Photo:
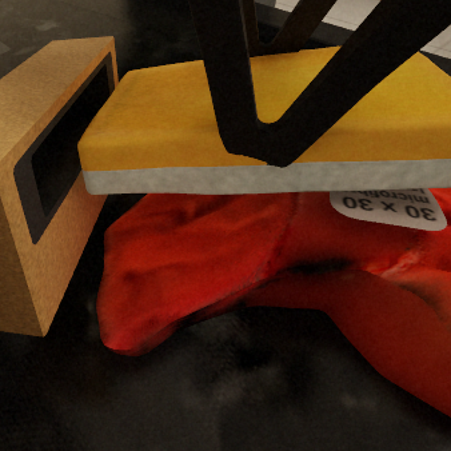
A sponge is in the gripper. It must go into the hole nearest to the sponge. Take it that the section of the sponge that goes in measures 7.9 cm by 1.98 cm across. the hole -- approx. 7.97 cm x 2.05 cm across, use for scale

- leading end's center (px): (108, 124)
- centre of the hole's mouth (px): (81, 128)
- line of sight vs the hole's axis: 71°
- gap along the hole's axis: 3 mm
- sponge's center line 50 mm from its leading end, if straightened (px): (244, 122)
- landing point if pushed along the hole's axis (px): (100, 124)
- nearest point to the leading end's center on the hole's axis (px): (90, 128)
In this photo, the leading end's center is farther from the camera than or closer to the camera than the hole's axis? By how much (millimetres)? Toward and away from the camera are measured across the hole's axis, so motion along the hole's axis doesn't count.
farther, 23 mm
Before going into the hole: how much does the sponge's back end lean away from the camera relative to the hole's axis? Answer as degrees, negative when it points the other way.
-1
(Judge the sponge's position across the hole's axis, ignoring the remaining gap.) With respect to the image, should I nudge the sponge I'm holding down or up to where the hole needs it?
down
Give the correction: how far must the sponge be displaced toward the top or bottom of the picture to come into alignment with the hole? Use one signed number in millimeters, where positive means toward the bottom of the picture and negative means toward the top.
+1 mm
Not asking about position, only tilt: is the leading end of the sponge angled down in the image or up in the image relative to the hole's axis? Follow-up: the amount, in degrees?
down, 4°
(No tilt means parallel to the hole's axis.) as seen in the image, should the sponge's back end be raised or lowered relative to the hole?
it should be lowered.
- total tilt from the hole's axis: 4°
